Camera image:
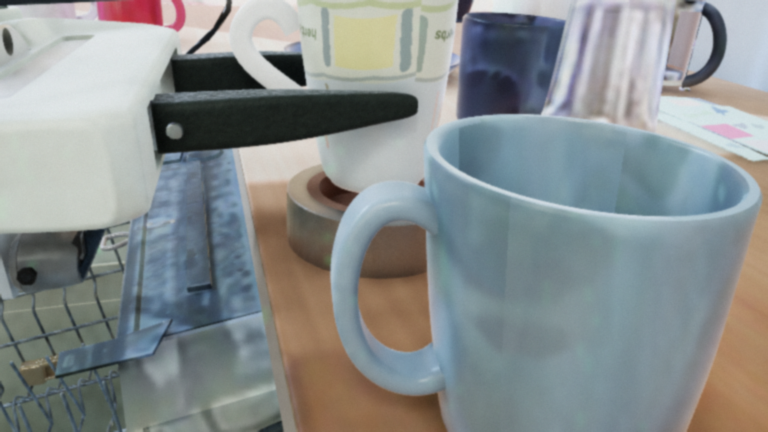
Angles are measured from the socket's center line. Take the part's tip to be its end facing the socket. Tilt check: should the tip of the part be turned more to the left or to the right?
left
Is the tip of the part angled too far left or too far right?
Too far right
